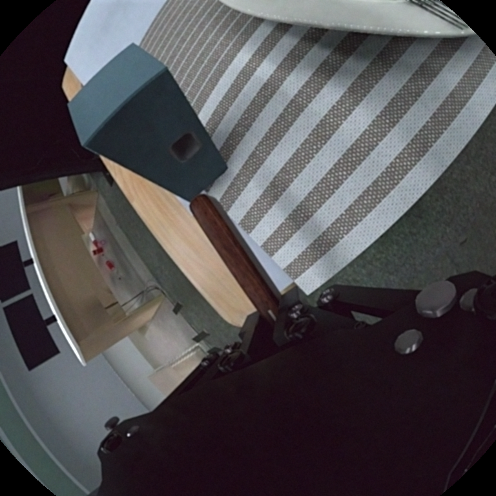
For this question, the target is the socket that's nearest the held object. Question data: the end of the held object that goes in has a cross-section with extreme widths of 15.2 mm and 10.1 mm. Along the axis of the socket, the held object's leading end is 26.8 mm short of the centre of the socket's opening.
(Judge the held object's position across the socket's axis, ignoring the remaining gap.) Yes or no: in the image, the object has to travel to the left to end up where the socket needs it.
No

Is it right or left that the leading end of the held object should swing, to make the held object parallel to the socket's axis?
Left

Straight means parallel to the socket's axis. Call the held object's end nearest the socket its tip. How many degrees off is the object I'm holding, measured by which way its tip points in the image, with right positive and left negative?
4°

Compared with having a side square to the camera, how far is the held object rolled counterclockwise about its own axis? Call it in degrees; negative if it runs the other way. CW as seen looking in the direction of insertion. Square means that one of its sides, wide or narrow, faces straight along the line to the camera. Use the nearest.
18

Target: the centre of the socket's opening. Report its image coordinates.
[186, 147]

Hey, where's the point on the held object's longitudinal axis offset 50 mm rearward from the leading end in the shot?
[265, 296]

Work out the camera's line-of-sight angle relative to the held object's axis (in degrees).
67°

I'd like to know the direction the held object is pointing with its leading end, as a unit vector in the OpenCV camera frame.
[-0.56, -0.82, 0.08]

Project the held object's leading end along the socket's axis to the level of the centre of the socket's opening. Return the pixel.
[169, 159]
